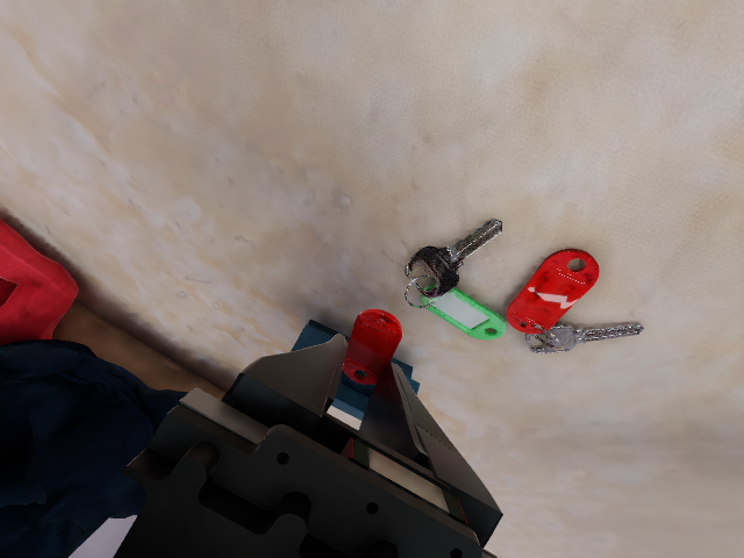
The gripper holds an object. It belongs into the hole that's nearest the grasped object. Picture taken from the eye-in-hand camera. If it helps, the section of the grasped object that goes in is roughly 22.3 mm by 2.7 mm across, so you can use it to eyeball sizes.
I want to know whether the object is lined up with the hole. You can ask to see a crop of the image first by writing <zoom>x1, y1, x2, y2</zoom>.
<zoom>260, 260, 410, 410</zoom>
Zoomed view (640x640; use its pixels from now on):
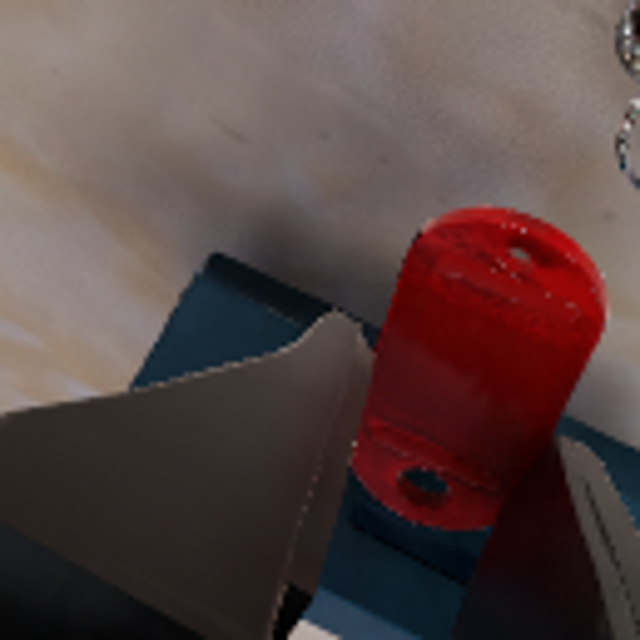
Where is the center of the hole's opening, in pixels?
(435, 553)
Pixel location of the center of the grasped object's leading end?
(412, 512)
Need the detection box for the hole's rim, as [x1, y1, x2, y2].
[345, 495, 523, 610]
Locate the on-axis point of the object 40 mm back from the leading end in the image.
(507, 285)
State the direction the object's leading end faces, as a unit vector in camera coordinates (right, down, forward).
[-0.27, 0.77, 0.58]
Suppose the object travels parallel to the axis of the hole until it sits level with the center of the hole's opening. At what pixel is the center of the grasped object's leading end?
(392, 530)
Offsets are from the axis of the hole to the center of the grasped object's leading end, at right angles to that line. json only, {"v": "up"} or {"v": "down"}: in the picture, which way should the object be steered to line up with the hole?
{"v": "down"}
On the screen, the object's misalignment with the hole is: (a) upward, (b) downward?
(a) upward
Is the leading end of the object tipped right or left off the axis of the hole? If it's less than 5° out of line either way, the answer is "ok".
ok
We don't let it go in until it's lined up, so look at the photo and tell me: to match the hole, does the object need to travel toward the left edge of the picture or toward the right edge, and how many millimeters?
Toward the right edge, 5.7 mm
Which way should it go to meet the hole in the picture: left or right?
Right
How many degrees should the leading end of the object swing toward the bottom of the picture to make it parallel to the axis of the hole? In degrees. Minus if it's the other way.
-21
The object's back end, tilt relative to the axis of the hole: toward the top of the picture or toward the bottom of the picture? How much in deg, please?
Up, 21°
